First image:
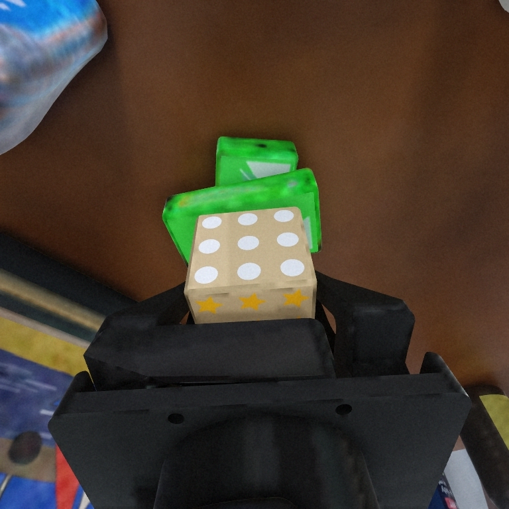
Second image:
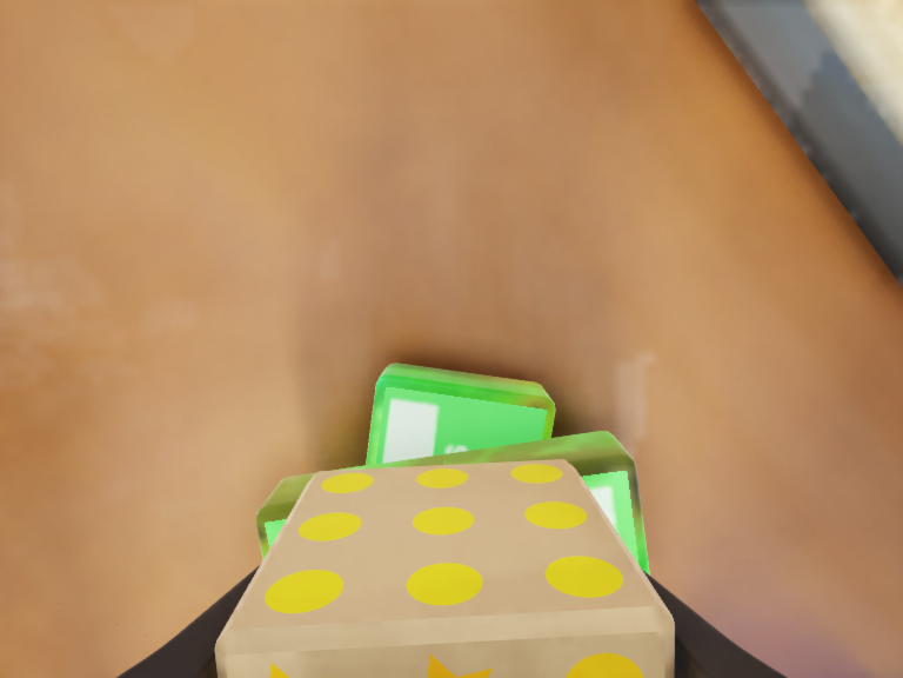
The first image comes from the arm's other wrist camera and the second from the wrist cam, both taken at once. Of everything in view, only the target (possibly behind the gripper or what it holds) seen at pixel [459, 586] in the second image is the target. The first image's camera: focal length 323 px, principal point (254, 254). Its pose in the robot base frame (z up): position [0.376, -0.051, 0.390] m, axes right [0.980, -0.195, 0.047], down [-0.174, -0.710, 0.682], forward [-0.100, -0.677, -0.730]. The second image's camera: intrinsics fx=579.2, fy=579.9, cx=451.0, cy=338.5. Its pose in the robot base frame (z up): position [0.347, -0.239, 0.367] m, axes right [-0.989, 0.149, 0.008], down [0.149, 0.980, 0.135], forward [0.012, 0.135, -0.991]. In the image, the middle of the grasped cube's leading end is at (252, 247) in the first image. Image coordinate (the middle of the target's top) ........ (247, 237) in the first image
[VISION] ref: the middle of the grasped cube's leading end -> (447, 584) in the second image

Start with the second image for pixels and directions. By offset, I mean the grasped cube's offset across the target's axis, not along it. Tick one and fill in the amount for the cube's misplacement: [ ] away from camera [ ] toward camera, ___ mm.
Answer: Toward camera, 3.5 mm

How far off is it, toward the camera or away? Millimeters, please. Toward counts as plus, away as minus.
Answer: +3.5 mm

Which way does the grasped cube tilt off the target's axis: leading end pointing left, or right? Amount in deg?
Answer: left, 1°

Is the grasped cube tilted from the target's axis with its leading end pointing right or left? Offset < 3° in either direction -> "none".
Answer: none

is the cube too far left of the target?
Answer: yes

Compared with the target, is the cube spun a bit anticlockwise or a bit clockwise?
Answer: clockwise
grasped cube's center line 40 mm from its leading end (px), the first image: (254, 303)
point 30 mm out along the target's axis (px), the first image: (249, 275)
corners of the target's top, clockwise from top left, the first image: (162, 218), (316, 188), (321, 254), (191, 276)
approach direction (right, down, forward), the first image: [-0.05, -0.68, 0.73]
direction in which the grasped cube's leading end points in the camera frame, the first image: [-0.03, -0.68, 0.73]
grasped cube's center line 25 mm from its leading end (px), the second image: (450, 667)
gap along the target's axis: 4.9 mm
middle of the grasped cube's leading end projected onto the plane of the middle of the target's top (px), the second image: (447, 571)
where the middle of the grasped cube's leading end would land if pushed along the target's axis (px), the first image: (252, 241)
